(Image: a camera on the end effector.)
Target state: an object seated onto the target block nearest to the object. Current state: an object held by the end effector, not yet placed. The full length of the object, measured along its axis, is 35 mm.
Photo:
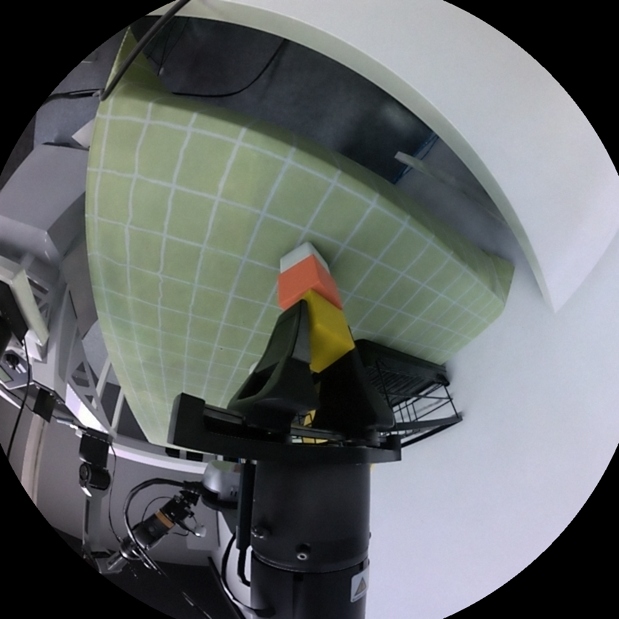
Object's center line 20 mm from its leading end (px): [315, 334]
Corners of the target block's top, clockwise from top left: [277, 305], [320, 281], [344, 309], [305, 329]
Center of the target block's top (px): [312, 307]
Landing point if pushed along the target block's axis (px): [310, 311]
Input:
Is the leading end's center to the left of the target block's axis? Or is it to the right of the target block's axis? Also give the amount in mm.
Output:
1.5 mm left
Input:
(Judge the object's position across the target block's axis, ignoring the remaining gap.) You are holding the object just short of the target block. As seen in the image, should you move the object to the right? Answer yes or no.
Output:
Yes
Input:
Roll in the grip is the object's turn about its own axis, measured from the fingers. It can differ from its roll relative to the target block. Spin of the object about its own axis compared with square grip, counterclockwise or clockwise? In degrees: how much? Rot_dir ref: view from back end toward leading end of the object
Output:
5° clockwise
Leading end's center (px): [311, 315]
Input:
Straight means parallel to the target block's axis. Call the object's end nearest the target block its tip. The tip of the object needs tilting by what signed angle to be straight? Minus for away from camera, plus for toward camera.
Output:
+6°
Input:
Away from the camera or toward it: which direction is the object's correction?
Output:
Toward the camera.
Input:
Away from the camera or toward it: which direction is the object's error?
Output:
Away from the camera.
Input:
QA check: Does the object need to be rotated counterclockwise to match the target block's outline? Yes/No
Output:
No
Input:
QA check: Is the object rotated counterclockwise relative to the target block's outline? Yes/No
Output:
Yes
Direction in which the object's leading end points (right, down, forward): [-0.13, -0.63, 0.76]
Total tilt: 6°
